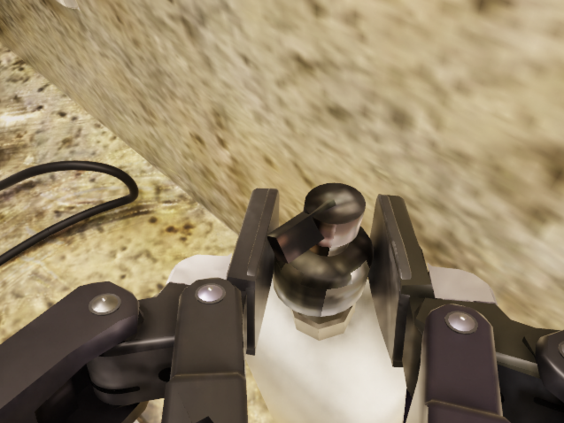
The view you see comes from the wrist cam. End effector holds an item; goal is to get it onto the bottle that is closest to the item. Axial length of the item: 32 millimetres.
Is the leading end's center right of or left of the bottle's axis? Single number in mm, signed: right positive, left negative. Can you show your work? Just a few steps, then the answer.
Leading end at (319, 279), bottle at (321, 296)
Gap along the axis ≈ 11.1 mm
Pushed straight on, it lands at (319, 296)
Its miss has a component of 1.5 px left
Scale that way ≈ 3.44 px/mm
Offset = 1.5 / 3.44 = 0.4 mm
So: -0.4
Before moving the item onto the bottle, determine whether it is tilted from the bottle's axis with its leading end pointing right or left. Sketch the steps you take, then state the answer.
Leading end at (319, 279)
30 mm back along its center line: (334, 203)
If it were straight, that would be at (316, 218)
The difference has a component of 19.2 px right
At about 4.42 px/mm, that's 19.2 / 4.42 = 4.3 mm
Its back end leans asin(4.3 / 30) = 8° that way, so its leading end points left
So: left
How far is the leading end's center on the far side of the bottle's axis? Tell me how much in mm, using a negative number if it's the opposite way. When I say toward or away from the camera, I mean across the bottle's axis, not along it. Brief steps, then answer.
Leading end at (319, 279), bottle at (321, 296)
Gap along the axis ≈ 11.1 mm
Pushed straight on, it lands at (319, 296)
Its miss has a component of 0.1 px toward the camera
Scale that way ≈ 3.16 px/mm
Offset = 0.1 / 3.16 = 0.0 mm
So: 0.0
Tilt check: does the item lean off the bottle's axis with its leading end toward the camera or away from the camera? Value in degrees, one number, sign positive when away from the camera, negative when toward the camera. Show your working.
Leading end at (319, 279)
30 mm back along its center line: (334, 203)
If it were straight, that would be at (316, 218)
The difference has a component of 16.5 px away from the camera
At about 3.63 px/mm, that's 16.5 / 3.63 = 4.5 mm
Its back end leans asin(4.5 / 30) = 9° that way, so its leading end points toward the camera
So: -9
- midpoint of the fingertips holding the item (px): (324, 230)
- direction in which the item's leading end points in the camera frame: [-0.07, 0.68, 0.73]
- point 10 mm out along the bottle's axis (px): (320, 281)
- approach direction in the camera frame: [0.08, 0.56, 0.82]
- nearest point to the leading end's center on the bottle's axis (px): (320, 279)
